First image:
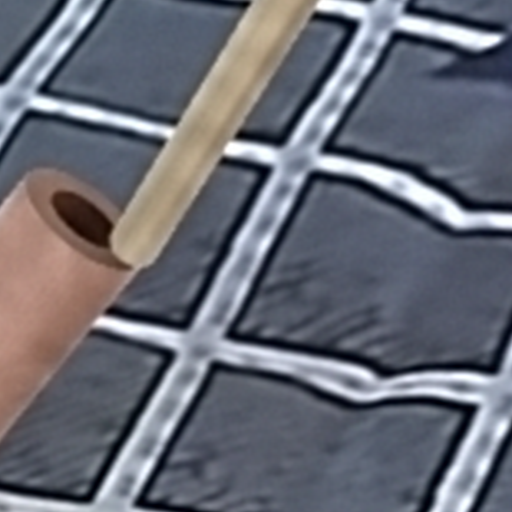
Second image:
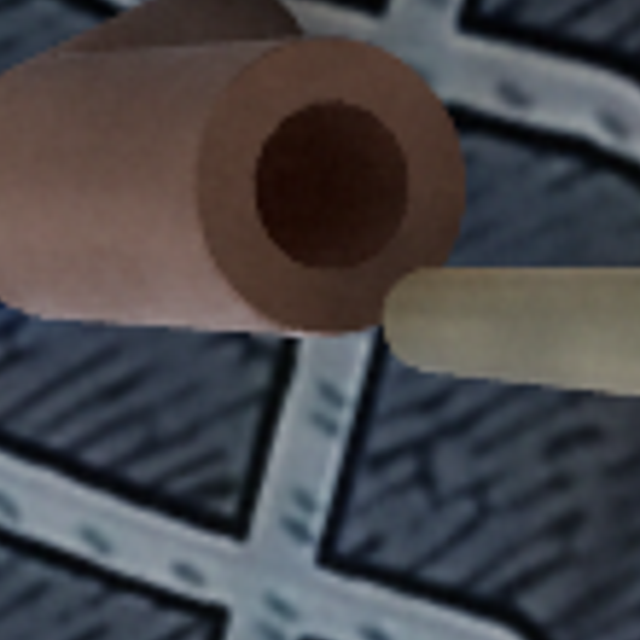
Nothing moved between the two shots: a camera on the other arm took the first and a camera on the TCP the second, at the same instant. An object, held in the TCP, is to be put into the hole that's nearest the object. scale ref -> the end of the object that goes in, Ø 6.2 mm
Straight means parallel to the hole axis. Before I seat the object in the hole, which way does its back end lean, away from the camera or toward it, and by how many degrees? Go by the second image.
Toward the camera, by 7 degrees.
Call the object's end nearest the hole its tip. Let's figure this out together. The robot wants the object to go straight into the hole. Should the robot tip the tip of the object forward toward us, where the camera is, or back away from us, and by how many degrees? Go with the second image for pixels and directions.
Forward toward us, 7 degrees.
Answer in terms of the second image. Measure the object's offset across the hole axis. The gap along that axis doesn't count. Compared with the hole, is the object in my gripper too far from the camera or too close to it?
It's too far from the camera.
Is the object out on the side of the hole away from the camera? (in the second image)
Yes
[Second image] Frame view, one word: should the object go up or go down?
up
